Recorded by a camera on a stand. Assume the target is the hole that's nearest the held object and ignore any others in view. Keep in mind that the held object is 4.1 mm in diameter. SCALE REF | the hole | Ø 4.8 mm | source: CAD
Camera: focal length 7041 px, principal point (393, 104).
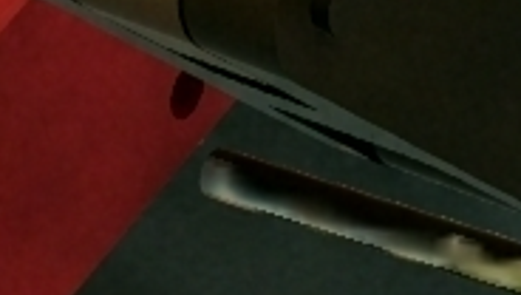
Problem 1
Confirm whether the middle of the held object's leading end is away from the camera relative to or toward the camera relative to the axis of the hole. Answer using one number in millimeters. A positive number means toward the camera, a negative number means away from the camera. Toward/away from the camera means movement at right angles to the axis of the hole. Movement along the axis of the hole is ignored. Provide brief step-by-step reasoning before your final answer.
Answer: Leading end at (215, 172), hole at (187, 91)
Gap along the axis ≈ 3.8 mm
Pushed straight in, it lands at (175, 159)
Its miss has a component of 10.3 px away from the camera
Scale that way ≈ 6.13 px/mm
Offset = 10.3 / 6.13 = 1.7 mm
Answer: -1.7

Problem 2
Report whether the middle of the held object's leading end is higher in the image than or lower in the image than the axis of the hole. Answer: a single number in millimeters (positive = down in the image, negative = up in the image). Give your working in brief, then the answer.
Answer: Leading end at (215, 172), hole at (187, 91)
Gap along the axis ≈ 3.8 mm
Pushed straight in, it lands at (175, 159)
Its miss has a component of 68.3 px down in the image
Scale that way ≈ 12.6 px/mm
Offset = 68.3 / 12.6 = 5.4 mm
Answer: 5.4

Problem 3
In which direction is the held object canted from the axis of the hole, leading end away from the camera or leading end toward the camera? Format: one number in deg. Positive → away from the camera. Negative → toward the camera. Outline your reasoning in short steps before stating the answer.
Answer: Leading end at (215, 172)
20 mm back along its center line: (418, 236)
If it were straight, that would be at (428, 243)
The difference has a component of 10.6 px toward the camera
At about 5.82 px/mm, that's 10.6 / 5.82 = 1.8 mm
Its tail end leans asin(1.8 / 20) = 5° that way, so its leading end points away from the camera
Answer: 5
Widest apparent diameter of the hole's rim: 61 px
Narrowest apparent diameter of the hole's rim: 29 px
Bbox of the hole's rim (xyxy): [170, 61, 204, 120]
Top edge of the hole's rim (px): (197, 62)
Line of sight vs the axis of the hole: 61°
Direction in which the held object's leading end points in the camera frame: [-0.80, -0.25, 0.54]
